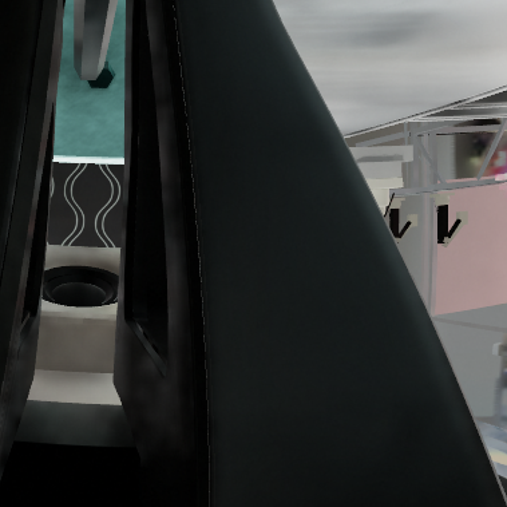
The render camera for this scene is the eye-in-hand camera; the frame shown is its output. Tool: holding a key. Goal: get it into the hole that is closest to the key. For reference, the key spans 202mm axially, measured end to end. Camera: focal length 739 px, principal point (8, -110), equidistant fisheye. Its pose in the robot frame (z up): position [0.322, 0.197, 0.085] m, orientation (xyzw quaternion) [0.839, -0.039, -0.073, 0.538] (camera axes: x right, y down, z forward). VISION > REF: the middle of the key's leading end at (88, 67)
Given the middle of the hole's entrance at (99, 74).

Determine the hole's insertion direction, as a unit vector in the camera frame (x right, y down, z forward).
[0.14, 0.42, 0.90]

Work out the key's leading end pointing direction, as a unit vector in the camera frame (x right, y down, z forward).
[0.09, 0.41, 0.91]

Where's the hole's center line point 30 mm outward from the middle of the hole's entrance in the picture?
(96, 54)

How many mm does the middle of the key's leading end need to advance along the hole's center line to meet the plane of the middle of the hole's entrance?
Can't tell exactly from nearly end-on: about 0 to 20 mm. A look from the side would help.

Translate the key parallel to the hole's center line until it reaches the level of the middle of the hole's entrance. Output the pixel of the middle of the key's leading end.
(88, 68)

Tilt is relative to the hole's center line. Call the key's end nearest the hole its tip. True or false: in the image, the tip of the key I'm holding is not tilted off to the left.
False

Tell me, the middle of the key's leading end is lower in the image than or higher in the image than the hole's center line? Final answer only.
higher

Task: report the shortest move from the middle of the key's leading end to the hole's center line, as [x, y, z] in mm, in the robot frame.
[3.4, 0.0, 1.8]

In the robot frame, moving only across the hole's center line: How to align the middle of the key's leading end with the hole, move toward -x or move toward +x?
+x

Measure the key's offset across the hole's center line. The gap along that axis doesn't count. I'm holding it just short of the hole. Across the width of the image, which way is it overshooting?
To the left.

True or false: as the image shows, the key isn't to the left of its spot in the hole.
False

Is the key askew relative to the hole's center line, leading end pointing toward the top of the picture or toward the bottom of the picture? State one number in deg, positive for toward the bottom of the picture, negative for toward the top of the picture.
-1

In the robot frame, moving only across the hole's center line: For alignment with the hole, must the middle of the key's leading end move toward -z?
no

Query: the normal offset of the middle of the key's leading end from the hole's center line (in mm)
4
